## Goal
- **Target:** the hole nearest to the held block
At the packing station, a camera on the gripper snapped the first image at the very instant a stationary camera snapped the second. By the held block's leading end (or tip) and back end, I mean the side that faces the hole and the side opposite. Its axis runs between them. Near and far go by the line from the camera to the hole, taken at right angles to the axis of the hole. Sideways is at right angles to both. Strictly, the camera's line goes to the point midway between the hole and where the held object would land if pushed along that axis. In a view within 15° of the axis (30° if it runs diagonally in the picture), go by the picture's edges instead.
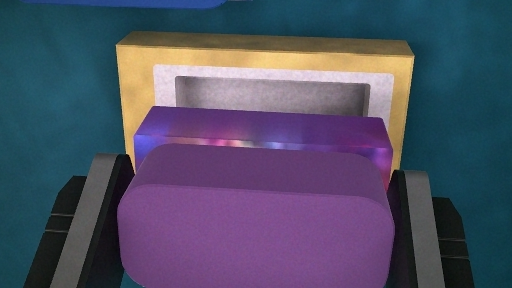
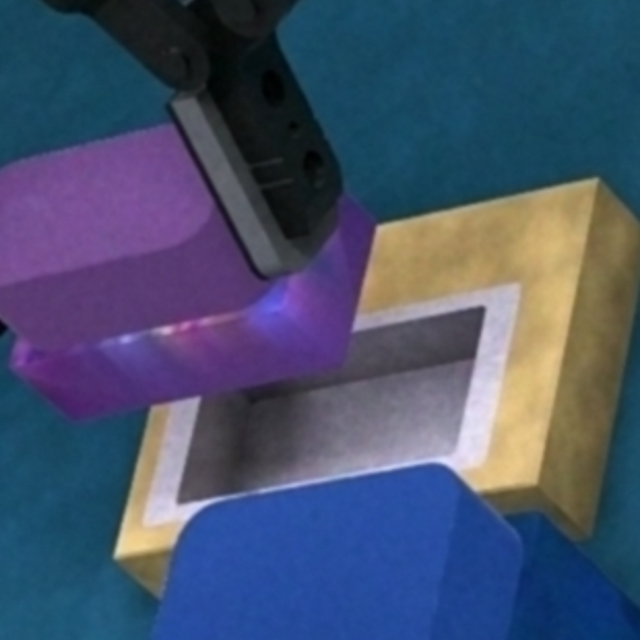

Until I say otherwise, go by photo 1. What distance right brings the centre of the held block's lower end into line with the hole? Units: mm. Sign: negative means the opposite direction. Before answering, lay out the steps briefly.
Leading end at [264, 164], hole at [270, 126]
Gap along the axis ≈ 33.2 mm
Pushed straight in, it lands at [272, 118]
Its miss has a component of 0.5 px right
Scale that way ≈ 3.03 px/mm
Offset = 0.5 / 3.03 = 0.2 mm
=> -0.2
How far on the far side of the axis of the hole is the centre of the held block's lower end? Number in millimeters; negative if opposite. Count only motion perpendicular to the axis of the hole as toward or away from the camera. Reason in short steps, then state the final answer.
Photo 1: leading end at [264, 164], hole at [270, 126]
Photo 2: leading end at [221, 322], hole at [329, 406]
Let g be the gap along the axis, d the offset away from photo 1's camera, and s the offset to the right in photo 1
s ≈ 0.2 mm
In photo 1 it looks 10.7 mm out along the axis: 0.4 g + 0.92 d = 10.7
In photo 2 it looks 24.2 mm out along the axis: 0.76 g + 0.37 d + 0.54 s = 24.2
Solving: g = 33.0 mm, d = -2.7 mm
=> -2.7
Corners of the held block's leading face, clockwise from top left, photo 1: [150, 105], [384, 117], [370, 219], [155, 206]
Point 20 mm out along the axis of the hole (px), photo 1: [265, 152]
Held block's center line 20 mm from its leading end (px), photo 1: [259, 201]
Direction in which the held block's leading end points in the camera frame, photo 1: [0.07, -0.42, 0.91]
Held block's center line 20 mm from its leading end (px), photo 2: [155, 262]
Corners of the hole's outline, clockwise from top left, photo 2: [209, 360], [487, 304], [455, 454], [174, 506]
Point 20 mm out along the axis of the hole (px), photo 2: [268, 348]
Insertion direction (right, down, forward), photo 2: [0.56, 0.49, 0.67]
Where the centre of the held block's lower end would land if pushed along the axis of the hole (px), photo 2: [323, 419]
